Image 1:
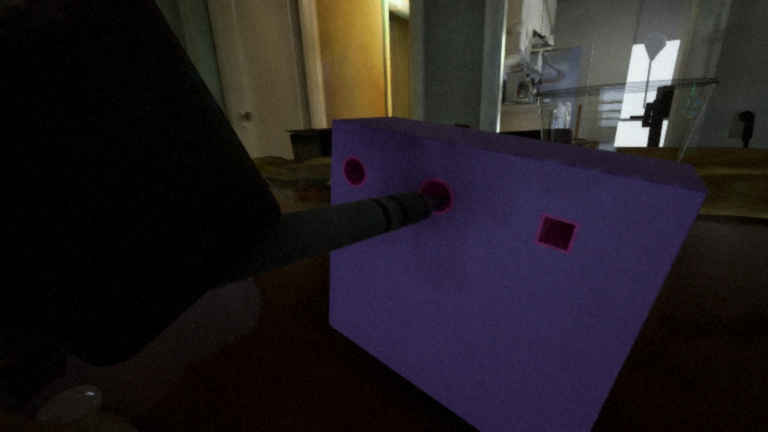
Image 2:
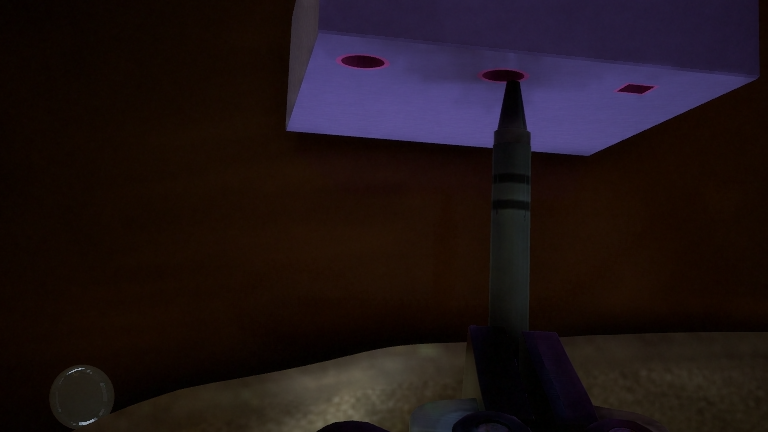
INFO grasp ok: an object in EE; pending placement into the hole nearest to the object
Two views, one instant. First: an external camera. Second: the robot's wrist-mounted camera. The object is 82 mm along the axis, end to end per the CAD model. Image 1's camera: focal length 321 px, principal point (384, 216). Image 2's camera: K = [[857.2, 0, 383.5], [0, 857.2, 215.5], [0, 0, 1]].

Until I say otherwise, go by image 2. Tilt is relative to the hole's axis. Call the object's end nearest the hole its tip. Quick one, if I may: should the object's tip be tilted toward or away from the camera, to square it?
Toward

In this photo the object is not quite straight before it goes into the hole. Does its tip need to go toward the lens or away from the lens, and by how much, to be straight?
Toward the lens, 5°

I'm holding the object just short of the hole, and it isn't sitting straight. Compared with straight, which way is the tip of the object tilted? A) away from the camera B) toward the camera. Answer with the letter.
A

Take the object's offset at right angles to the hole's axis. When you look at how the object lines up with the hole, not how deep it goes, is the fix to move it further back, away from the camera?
No

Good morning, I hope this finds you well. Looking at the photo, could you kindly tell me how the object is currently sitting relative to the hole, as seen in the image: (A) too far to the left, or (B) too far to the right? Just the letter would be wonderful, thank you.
B

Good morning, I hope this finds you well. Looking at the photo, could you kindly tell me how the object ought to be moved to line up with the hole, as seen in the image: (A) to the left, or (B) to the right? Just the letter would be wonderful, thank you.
A
